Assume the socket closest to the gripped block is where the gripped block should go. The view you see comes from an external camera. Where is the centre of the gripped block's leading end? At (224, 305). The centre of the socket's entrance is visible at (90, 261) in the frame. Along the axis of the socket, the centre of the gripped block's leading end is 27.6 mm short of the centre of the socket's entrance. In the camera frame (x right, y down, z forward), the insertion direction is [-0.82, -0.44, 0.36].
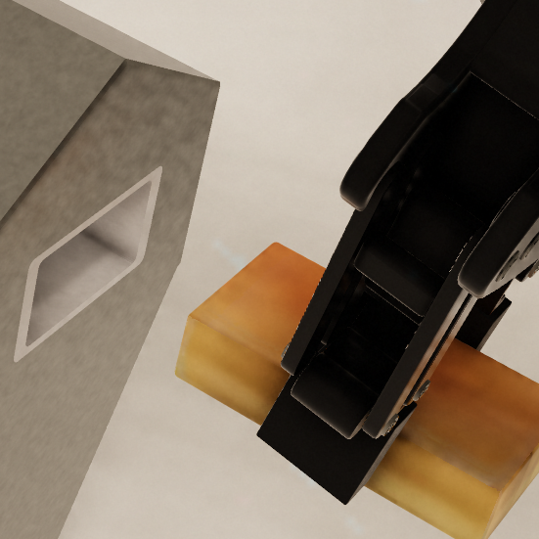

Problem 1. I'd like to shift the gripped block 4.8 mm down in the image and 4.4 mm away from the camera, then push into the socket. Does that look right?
Yes. It's already straight, so go ahead.
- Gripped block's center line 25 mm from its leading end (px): (347, 374)
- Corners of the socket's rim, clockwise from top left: (39, 262), (152, 177), (135, 261), (24, 349)
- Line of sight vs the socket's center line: 67.7°
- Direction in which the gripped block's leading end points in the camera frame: [-0.82, -0.44, 0.35]
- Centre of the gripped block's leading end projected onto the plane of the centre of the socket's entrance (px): (95, 233)
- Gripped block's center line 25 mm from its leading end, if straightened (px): (347, 374)
